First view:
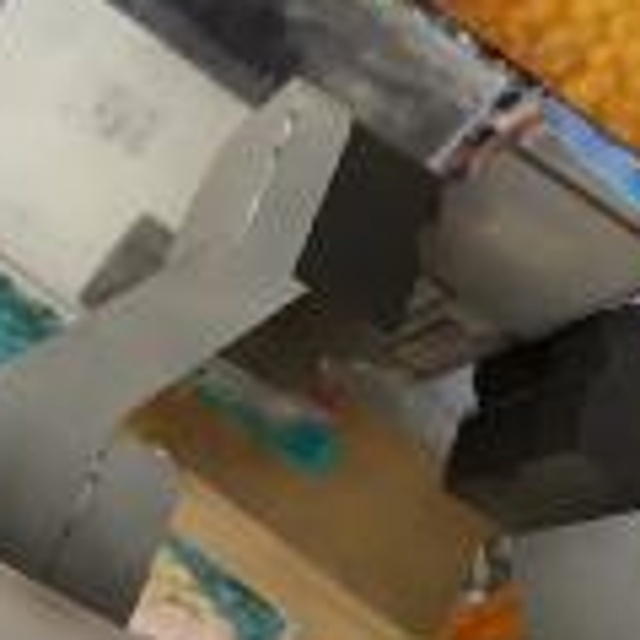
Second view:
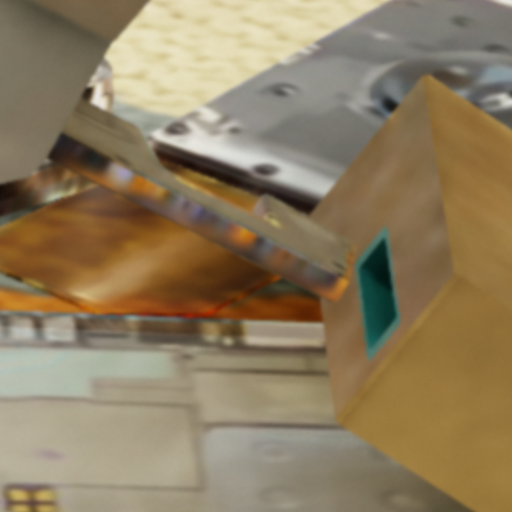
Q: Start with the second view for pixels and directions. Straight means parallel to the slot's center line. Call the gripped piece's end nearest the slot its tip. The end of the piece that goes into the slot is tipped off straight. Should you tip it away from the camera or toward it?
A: away

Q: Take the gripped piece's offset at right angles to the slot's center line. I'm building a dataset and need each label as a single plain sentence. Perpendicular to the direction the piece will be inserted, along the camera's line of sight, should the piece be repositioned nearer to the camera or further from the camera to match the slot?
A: It should be repositioned further from the camera.

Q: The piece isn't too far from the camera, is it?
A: No, it isn't.

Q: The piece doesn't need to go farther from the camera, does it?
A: Yes, it does.

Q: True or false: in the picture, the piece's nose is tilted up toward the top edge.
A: True
